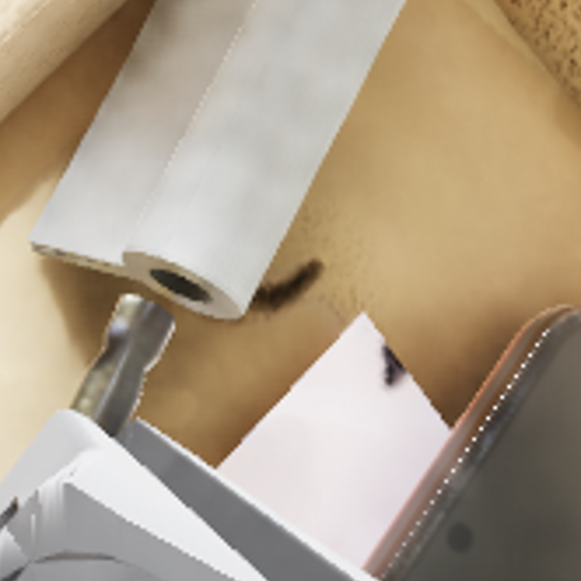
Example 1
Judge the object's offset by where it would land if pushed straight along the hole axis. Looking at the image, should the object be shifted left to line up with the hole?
No
